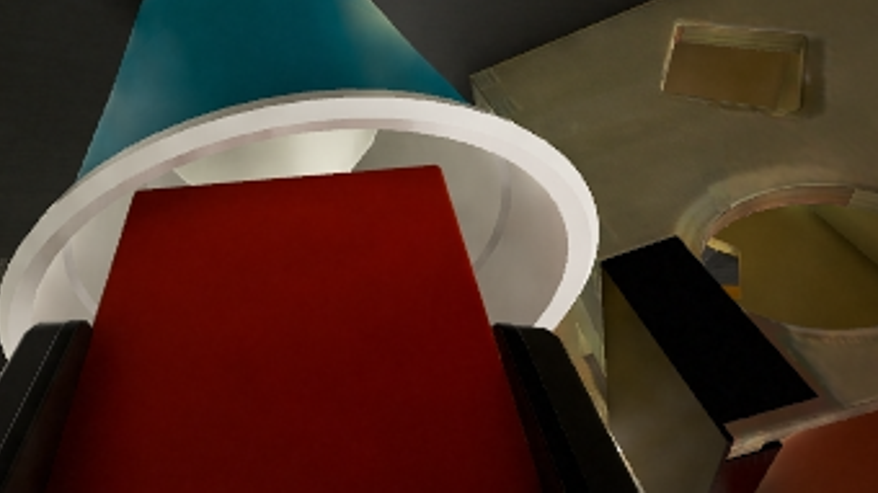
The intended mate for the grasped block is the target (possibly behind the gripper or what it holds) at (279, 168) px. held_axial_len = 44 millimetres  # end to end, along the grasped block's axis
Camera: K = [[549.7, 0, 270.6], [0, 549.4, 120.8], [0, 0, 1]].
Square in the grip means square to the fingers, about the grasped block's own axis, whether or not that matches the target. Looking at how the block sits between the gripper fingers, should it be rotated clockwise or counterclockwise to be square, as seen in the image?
Clockwise

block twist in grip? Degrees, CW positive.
-6.3°

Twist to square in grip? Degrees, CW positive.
+6.3°

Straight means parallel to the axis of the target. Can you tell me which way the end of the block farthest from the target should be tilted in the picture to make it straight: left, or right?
Right

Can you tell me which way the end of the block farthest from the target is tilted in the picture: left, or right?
Left

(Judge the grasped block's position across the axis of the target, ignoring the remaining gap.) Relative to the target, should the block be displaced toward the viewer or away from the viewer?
Away from the viewer

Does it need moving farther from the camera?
Yes.

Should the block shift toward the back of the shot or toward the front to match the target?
Toward the back

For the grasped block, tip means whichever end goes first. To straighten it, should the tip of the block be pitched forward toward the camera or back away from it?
The tip should be pitched forward toward the camera.
